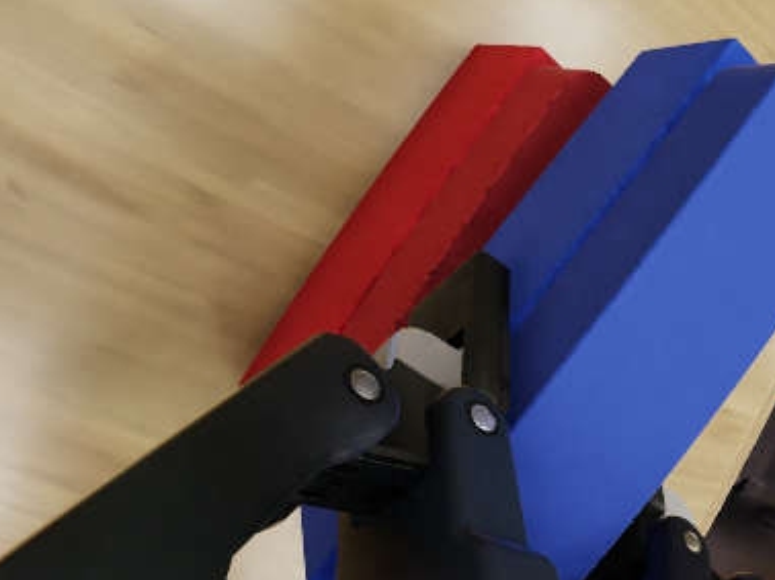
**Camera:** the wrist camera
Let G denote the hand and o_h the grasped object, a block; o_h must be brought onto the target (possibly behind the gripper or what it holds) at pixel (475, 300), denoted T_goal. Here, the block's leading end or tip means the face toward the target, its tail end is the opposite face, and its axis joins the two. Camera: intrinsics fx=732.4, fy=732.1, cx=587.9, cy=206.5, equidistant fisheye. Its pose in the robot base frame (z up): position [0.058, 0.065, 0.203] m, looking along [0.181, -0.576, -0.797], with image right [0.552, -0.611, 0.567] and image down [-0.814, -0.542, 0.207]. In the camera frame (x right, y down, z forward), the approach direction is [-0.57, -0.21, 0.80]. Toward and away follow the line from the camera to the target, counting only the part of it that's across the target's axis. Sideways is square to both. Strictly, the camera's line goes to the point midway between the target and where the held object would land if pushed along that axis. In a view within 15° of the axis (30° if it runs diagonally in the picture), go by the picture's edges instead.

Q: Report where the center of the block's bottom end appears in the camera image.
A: (519, 310)

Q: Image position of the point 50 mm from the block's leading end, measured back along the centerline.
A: (611, 388)

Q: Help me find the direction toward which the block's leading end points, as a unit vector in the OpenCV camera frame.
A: [-0.38, -0.12, 0.92]

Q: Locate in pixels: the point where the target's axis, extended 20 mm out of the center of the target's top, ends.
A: (517, 330)

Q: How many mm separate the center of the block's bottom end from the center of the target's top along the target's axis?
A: 12.7 mm

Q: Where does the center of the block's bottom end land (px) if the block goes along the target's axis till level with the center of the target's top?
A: (493, 292)

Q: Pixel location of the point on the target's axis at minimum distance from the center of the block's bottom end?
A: (501, 319)

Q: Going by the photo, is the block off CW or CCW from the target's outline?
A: It's off 2° CW.

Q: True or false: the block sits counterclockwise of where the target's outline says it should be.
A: False.

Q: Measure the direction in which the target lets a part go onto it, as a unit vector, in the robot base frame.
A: [0.00, 0.00, -1.00]

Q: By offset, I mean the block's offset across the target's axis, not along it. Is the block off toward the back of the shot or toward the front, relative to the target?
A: Toward the back

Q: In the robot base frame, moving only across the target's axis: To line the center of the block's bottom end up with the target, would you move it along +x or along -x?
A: -x

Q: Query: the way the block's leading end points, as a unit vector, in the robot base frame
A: [0.06, -0.23, -0.97]

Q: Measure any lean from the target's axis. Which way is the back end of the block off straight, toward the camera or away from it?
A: Toward the camera, by 13°.

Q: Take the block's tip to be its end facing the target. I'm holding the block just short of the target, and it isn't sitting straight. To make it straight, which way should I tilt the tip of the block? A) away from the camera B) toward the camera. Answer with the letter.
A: B

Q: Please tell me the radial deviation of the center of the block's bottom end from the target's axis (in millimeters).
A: 4.8 mm
